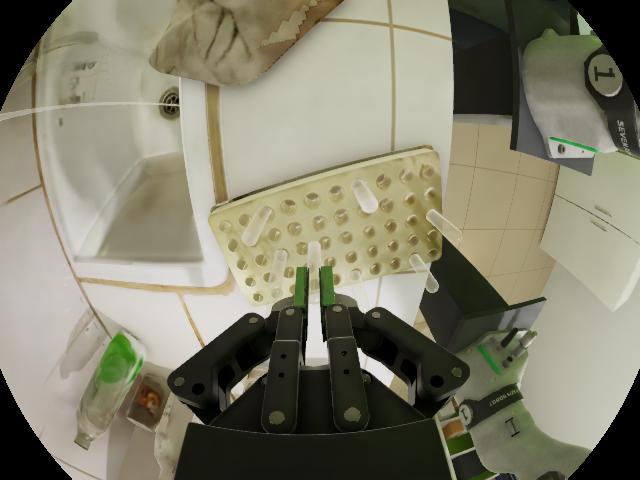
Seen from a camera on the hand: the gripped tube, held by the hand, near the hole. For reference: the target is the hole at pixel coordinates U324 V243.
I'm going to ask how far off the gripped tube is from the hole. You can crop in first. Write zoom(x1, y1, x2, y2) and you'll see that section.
zoom(270, 220, 370, 320)
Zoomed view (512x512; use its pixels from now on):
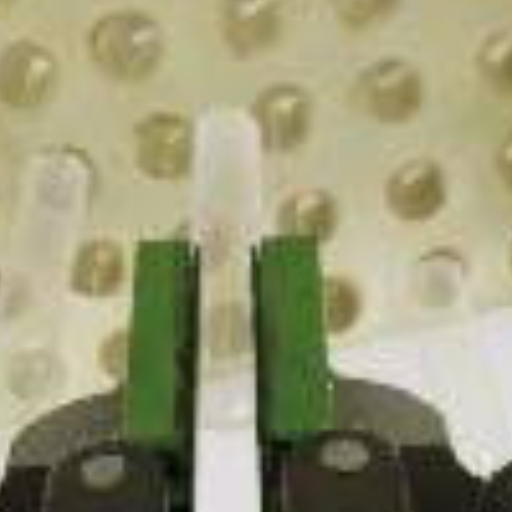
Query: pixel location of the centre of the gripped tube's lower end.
[227, 137]
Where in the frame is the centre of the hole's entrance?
[279, 122]
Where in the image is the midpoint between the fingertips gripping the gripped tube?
[228, 309]
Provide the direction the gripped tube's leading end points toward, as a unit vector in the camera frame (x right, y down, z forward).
[-0.02, -0.43, 0.90]
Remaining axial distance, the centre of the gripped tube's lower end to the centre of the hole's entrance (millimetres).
11.4 mm
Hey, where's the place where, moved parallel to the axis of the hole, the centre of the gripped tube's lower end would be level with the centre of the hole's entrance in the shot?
[226, 106]
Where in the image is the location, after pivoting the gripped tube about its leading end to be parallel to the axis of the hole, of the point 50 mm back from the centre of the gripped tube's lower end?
[229, 315]
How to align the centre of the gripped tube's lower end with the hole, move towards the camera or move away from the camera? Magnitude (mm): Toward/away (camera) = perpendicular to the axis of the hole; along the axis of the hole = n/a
away, 3.7 mm
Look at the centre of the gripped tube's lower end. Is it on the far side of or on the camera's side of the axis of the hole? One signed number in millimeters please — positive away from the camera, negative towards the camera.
-3.7
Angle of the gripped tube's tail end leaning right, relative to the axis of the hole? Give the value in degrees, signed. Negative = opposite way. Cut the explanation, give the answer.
0
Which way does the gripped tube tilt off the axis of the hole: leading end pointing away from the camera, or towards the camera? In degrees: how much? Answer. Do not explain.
away, 1°
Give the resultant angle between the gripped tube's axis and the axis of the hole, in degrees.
1°
